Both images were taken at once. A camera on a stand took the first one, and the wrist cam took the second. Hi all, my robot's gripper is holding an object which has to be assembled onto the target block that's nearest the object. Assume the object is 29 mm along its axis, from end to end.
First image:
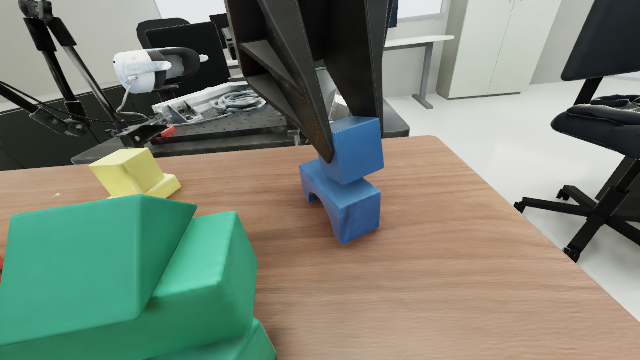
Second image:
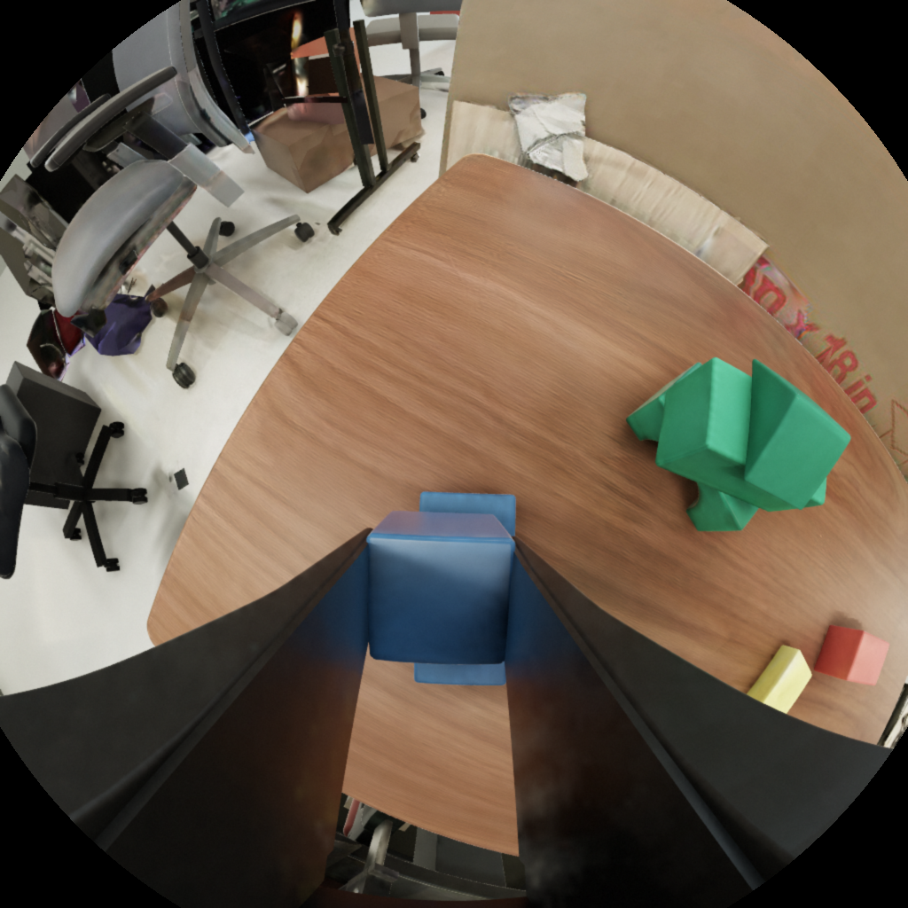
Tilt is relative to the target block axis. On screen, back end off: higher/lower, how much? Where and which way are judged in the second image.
Lower, 11°
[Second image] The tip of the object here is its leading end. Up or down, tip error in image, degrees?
Up 11°
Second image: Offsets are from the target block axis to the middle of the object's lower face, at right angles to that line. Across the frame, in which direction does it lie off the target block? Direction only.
left
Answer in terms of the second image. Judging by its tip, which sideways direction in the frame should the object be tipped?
Right
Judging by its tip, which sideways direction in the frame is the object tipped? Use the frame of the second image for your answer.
Left
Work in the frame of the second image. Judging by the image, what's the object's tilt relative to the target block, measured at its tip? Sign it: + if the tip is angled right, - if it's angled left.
-2°
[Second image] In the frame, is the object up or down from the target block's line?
It's up from the line in the frame.
